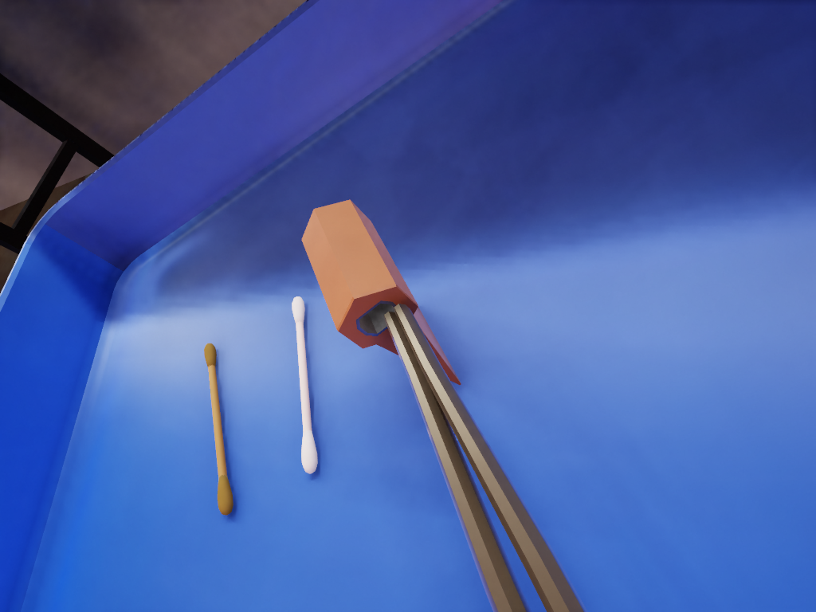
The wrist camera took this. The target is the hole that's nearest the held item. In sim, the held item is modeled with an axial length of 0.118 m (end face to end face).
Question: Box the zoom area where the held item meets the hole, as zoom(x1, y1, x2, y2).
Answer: zoom(270, 270, 460, 460)
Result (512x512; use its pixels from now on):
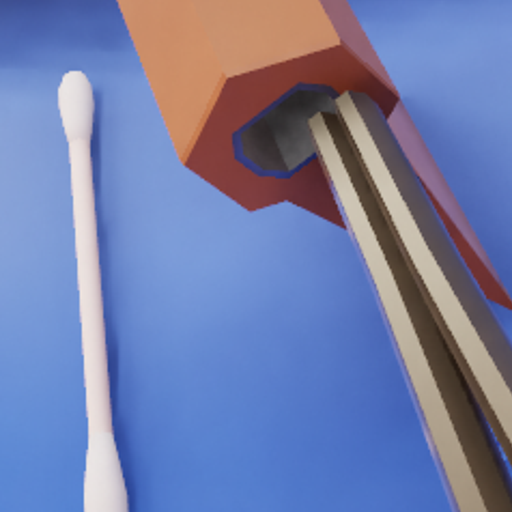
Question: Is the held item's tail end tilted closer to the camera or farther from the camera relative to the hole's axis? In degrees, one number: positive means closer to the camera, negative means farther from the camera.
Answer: 4
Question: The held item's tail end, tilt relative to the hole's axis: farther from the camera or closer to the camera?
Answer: Closer
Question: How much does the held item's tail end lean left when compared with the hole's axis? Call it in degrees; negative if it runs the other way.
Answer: 1
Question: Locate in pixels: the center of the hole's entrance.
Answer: (293, 131)
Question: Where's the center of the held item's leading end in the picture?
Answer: (343, 120)
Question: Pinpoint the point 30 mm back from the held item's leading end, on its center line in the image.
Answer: (479, 407)
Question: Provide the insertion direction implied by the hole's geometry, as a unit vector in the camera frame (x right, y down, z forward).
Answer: [-0.36, -0.66, 0.67]
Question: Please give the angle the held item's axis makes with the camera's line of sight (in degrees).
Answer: 45 degrees
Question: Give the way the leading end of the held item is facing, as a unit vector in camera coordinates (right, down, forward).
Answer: [-0.31, -0.62, 0.72]
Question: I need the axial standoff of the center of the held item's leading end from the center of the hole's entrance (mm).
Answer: 1.0 mm
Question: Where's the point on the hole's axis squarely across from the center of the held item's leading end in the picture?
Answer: (297, 139)
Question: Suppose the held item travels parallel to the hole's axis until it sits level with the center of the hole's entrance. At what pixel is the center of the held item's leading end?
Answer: (339, 112)
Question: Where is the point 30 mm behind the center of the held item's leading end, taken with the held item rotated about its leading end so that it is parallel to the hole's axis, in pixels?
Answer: (496, 417)
